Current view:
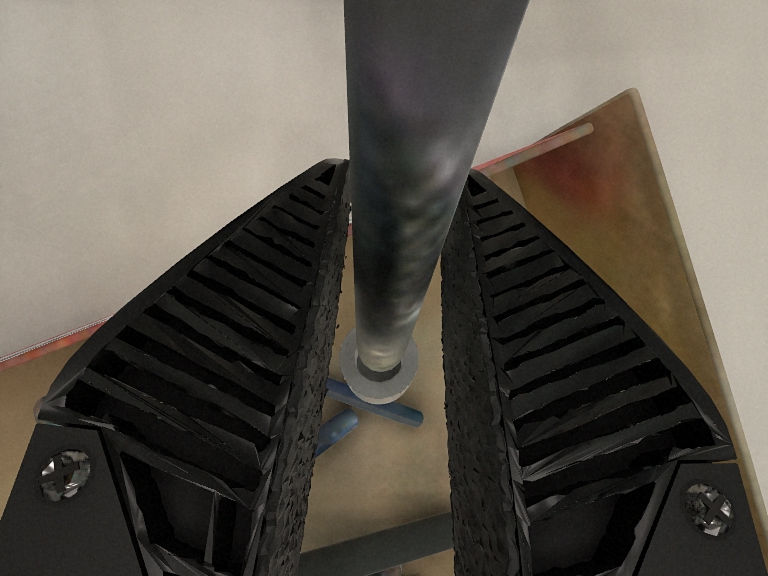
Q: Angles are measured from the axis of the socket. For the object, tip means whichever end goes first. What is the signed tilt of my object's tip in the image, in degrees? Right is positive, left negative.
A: -2°

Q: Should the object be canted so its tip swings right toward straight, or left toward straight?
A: Right

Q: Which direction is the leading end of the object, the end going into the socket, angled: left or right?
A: left

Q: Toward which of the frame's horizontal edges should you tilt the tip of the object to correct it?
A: Toward the top edge

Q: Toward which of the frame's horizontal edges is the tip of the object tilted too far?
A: Toward the bottom edge
